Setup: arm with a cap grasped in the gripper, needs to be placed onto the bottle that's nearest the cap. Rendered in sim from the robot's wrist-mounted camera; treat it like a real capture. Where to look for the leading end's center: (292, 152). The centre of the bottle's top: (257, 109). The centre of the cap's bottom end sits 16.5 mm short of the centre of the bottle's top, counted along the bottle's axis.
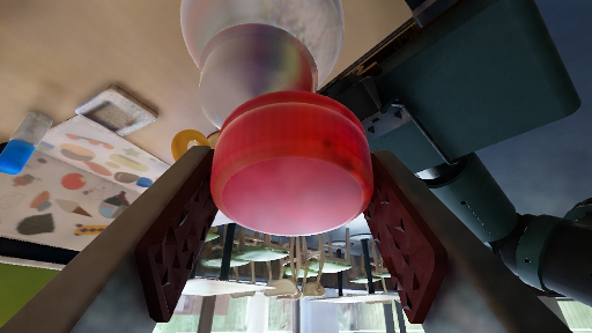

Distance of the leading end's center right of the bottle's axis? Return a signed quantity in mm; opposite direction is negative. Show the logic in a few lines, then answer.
Leading end at (292, 152), bottle at (257, 109)
Gap along the axis ≈ 16.5 mm
Pushed straight on, it lands at (292, 109)
Its miss has a component of 35.5 px right
Scale that way ≈ 3.16 px/mm
Offset = 35.5 / 3.16 = 11.2 mm
Answer: 11.2

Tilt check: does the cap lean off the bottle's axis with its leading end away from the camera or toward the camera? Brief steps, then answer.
If it were straight, the cap would be seen about 56° from end-on
It's seen about 47° from end-on
Its back end leans 56 - 47 = 9° toward the camera, so its leading end points away from the camera
Answer: away
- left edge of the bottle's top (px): (198, 104)
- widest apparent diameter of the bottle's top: 116 px
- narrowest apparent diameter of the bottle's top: 81 px
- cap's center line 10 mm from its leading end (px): (292, 180)
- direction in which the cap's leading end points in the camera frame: [0.00, -0.76, 0.65]
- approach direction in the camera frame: [0.00, -0.86, 0.51]
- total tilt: 10 degrees
